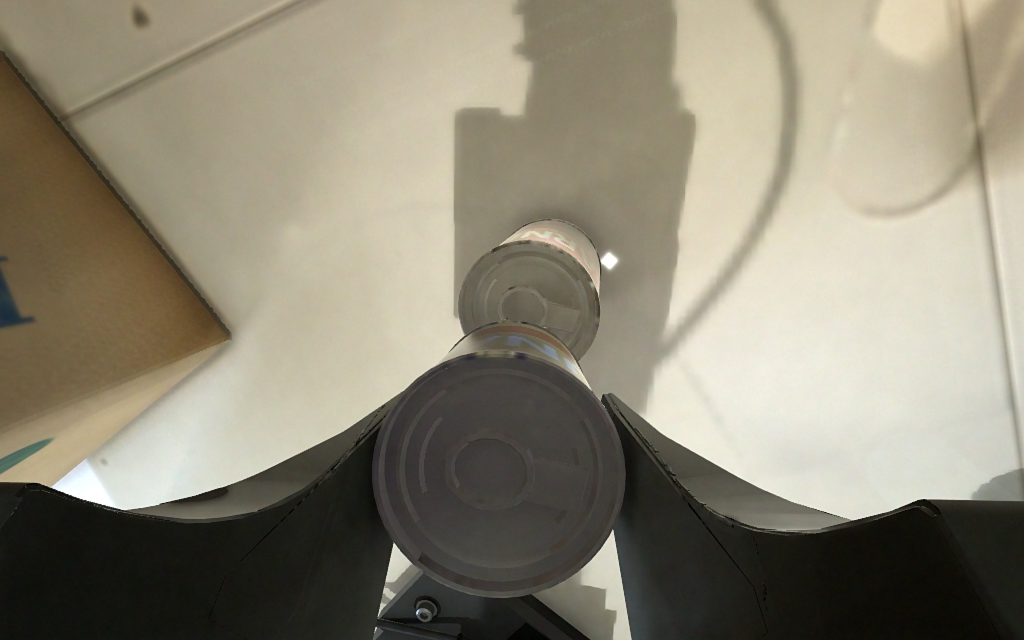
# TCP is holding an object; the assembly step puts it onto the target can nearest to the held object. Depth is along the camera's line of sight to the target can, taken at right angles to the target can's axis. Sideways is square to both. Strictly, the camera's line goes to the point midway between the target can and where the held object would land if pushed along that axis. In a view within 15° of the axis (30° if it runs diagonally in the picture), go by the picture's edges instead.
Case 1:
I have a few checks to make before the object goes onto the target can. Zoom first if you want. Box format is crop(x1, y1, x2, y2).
crop(280, 150, 770, 640)
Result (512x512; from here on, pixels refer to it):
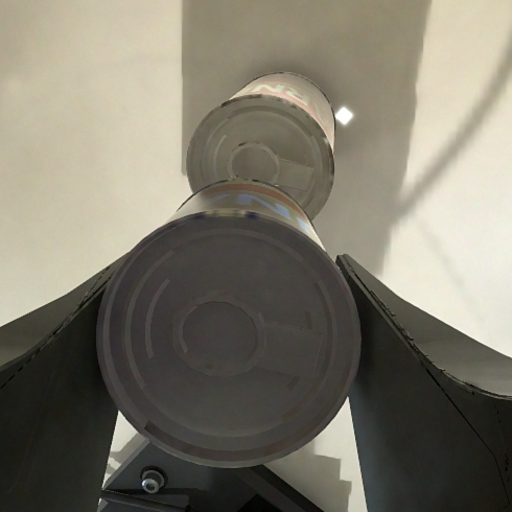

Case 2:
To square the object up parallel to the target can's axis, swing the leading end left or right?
Right

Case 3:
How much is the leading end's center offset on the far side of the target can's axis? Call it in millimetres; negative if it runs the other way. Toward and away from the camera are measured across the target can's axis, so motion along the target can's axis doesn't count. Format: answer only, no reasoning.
+26

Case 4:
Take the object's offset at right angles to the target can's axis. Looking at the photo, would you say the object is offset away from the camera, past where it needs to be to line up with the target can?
Yes

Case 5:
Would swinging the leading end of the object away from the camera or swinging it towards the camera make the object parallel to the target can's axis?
Towards

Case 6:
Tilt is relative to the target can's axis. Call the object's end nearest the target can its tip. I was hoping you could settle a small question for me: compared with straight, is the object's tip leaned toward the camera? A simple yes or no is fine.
No
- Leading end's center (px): (241, 255)
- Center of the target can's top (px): (258, 169)
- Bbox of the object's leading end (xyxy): [163, 177, 319, 330]
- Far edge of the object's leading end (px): (211, 324)
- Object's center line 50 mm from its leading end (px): (235, 298)
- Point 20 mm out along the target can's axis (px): (250, 185)
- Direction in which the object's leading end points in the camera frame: [0.03, -0.08, 1.00]
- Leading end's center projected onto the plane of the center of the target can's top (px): (248, 237)
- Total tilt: 14.2°
